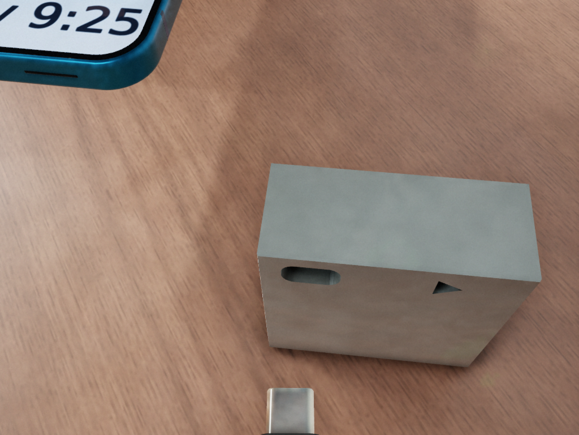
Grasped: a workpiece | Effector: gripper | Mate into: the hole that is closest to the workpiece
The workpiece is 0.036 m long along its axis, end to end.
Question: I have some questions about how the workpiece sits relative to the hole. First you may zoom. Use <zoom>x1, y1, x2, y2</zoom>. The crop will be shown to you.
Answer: <zoom>180, 165, 450, 435</zoom>
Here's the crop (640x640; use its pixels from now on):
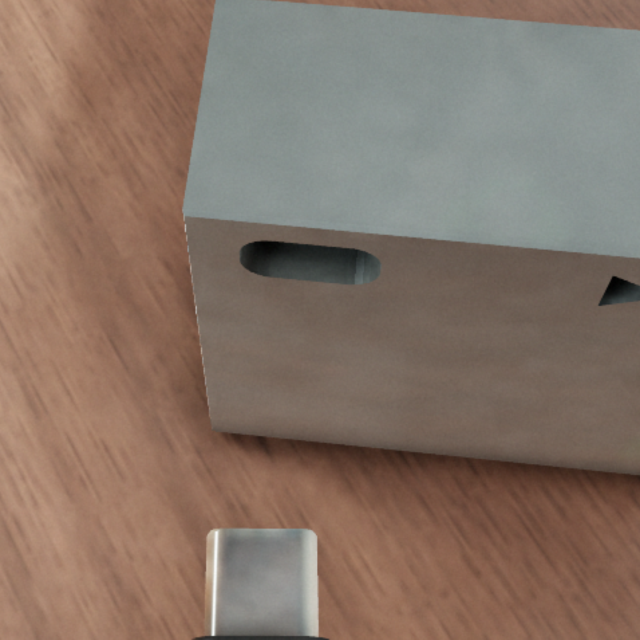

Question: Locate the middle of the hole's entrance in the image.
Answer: [309, 263]

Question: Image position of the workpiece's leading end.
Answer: [261, 532]

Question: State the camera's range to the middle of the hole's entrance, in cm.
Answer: 11.4 cm

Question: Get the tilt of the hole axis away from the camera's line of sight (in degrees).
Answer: 64°

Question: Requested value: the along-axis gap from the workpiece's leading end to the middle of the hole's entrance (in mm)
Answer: 22.7 mm

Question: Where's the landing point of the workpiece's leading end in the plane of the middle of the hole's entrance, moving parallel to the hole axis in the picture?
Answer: [291, 261]

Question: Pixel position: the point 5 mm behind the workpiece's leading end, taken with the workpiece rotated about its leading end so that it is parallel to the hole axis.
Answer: [254, 600]

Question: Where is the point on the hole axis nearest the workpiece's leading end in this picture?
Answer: [282, 534]

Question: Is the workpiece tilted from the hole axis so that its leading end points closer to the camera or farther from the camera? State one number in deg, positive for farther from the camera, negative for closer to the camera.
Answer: 1

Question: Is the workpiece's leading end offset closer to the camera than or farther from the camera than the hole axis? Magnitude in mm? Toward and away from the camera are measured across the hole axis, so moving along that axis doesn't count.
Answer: 0.0 mm

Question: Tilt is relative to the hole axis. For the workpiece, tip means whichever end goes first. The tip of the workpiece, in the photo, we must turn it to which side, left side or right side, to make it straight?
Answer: right

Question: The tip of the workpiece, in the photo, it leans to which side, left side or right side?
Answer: left
